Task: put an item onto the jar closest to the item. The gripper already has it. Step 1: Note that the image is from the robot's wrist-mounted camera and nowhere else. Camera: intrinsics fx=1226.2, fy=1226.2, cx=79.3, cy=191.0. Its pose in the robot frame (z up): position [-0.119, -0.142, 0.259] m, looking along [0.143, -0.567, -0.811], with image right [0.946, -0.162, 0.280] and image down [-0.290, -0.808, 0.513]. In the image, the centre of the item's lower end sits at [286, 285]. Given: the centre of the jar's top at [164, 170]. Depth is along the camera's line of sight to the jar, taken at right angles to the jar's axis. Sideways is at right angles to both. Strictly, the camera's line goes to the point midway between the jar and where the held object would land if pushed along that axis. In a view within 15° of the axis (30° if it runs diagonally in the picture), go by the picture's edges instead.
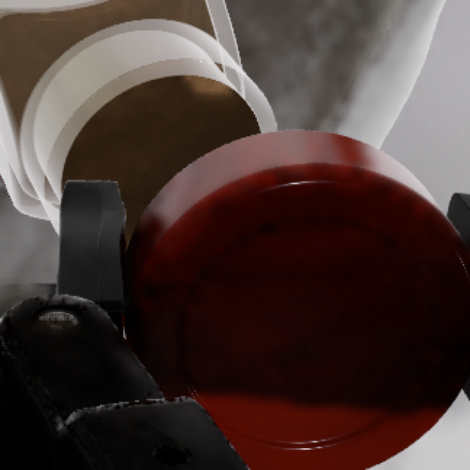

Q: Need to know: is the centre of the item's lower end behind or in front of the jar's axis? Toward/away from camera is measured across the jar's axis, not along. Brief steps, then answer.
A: Leading end at [286, 285], jar at [164, 170]
Gap along the axis ≈ 32.2 mm
Pushed straight on, it lands at [199, 166]
Its miss has a component of 16.4 px away from the viewer
Scale that way ≈ 5.14 px/mm
Offset = 16.4 / 5.14 = 3.2 mm
Final answer: behind
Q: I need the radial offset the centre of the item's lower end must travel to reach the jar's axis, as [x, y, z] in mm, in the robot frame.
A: [-5.6, 1.2, 0.0]
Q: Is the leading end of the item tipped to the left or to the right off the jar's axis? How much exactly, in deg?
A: 6 deg right
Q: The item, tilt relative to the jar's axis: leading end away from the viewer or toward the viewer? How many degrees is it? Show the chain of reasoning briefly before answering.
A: If it were straight, the item would be seen about 45° from end-on
It's seen about 26° from end-on
Its tail end leans 45 - 26 = 19° toward the viewer, so its leading end points away from the viewer
Final answer: 19 deg away
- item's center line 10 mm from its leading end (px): [299, 318]
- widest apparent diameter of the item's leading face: 335 px
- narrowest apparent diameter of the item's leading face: 295 px
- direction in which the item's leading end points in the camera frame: [-0.01, -0.34, 0.94]
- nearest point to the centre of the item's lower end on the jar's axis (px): [246, 292]
